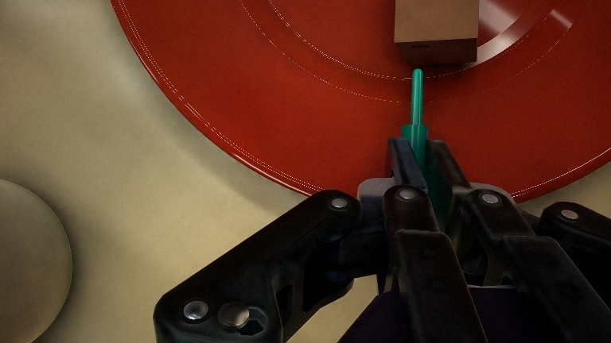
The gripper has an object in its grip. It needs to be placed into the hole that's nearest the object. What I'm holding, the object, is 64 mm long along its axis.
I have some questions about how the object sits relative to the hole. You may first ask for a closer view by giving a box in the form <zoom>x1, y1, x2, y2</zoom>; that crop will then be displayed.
<zoom>340, 0, 490, 150</zoom>
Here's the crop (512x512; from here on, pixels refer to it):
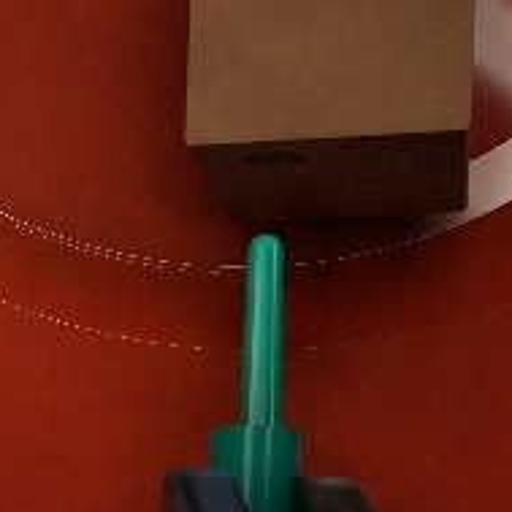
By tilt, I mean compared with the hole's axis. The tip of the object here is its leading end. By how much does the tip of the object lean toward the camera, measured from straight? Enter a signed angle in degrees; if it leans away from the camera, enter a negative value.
-6°
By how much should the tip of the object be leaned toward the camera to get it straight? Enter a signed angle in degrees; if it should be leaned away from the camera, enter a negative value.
6°
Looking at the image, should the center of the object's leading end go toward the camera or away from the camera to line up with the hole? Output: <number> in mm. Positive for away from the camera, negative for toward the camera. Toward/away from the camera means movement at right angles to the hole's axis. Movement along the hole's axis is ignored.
2.3
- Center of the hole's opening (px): [274, 158]
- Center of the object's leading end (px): [265, 236]
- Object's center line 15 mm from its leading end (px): [261, 371]
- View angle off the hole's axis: 74°
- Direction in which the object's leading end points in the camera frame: [0.05, -0.99, 0.11]
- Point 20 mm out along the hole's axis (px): [266, 339]
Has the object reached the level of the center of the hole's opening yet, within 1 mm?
No
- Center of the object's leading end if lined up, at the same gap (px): [270, 241]
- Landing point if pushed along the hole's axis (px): [269, 152]
